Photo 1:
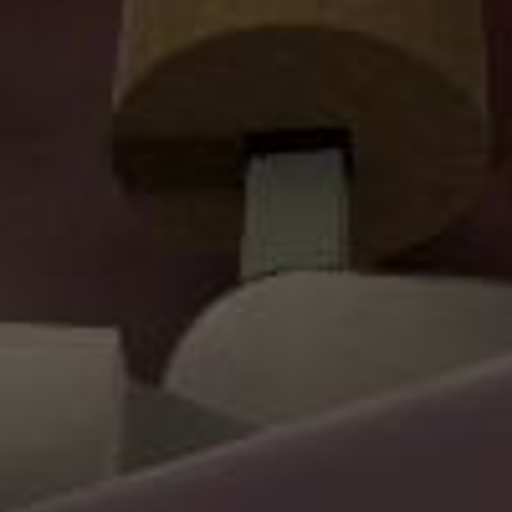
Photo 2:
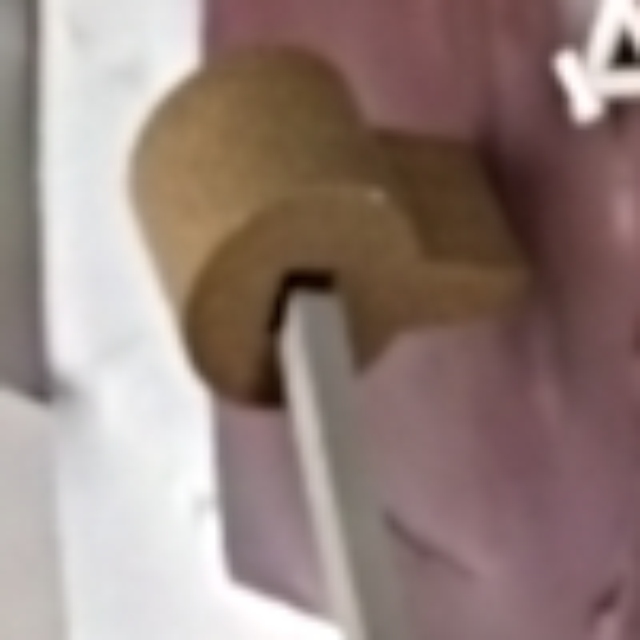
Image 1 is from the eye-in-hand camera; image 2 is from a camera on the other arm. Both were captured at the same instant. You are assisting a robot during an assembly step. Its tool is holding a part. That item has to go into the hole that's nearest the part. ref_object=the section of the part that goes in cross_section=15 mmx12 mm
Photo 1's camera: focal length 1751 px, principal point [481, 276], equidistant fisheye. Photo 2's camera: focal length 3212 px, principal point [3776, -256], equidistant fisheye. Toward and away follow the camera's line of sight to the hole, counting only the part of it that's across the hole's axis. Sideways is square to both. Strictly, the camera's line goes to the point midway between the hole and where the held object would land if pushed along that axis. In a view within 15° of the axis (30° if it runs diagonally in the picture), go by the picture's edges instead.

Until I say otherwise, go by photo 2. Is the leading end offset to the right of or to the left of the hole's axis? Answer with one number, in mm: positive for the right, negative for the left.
0
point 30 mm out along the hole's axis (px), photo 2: [349, 409]
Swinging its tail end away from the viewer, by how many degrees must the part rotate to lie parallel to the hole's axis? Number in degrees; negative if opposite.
9
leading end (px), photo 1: [299, 181]
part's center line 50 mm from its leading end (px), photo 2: [344, 496]
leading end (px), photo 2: [310, 319]
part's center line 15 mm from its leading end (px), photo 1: [297, 237]
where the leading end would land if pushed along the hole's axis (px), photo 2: [302, 300]
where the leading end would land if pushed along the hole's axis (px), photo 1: [300, 156]
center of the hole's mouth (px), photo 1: [299, 157]
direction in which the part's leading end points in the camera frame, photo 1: [-0.06, -0.64, 0.77]
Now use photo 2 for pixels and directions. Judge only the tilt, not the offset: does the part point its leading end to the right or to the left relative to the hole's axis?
right
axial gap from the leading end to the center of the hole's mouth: 5 mm
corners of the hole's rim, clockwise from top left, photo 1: [241, 132], [346, 125], [355, 181], [253, 187]
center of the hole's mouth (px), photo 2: [302, 301]
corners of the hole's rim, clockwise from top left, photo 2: [284, 270], [338, 269], [320, 331], [267, 333]
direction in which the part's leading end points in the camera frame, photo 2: [-0.76, -0.56, 0.33]
